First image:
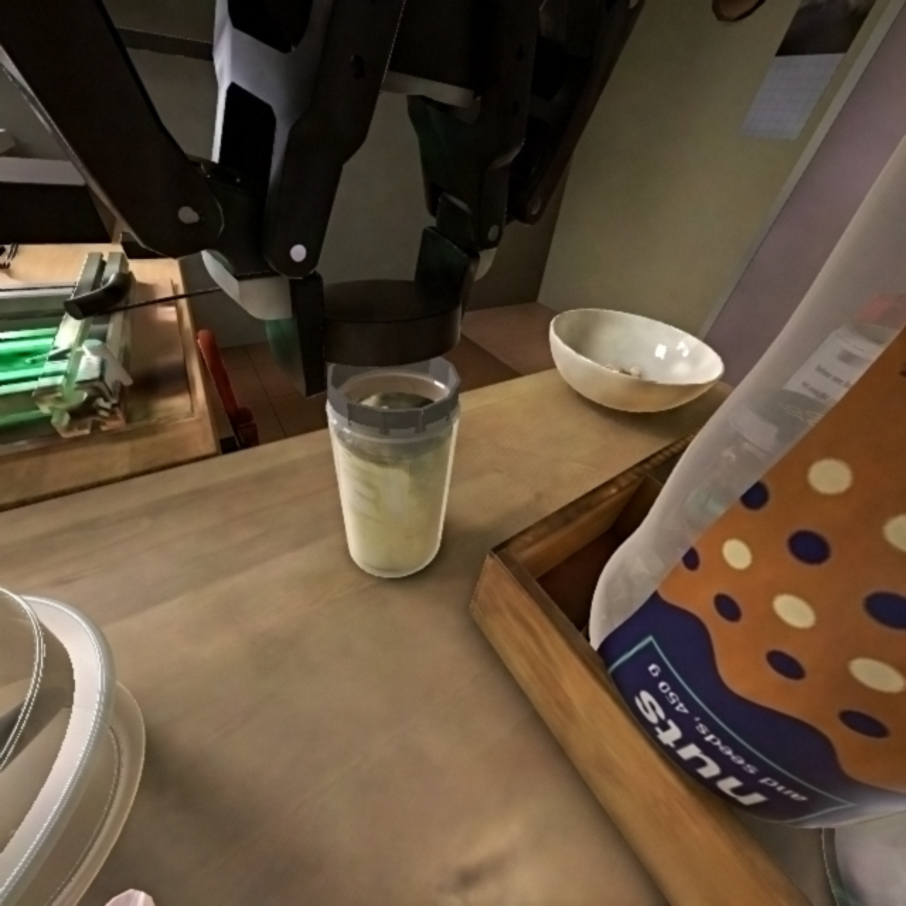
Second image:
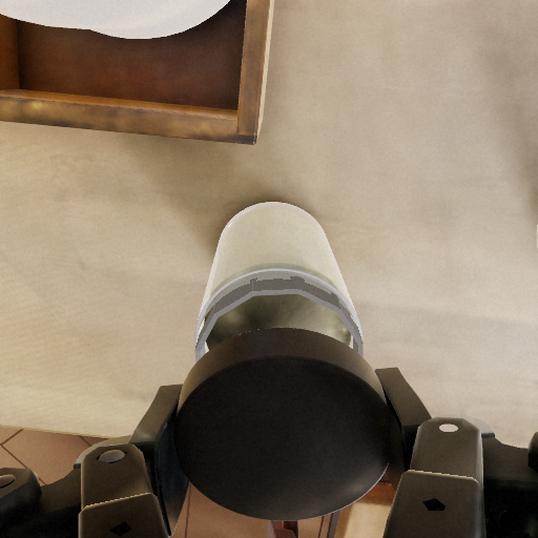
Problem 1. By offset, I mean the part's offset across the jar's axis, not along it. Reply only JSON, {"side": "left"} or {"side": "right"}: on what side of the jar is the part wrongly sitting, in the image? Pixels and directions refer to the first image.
{"side": "left"}

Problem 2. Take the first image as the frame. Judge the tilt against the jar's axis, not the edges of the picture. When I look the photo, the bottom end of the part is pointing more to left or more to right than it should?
right

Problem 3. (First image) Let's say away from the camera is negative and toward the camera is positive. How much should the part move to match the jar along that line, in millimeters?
+5.2 mm

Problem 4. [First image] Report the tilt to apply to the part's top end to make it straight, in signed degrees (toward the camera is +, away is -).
+4°
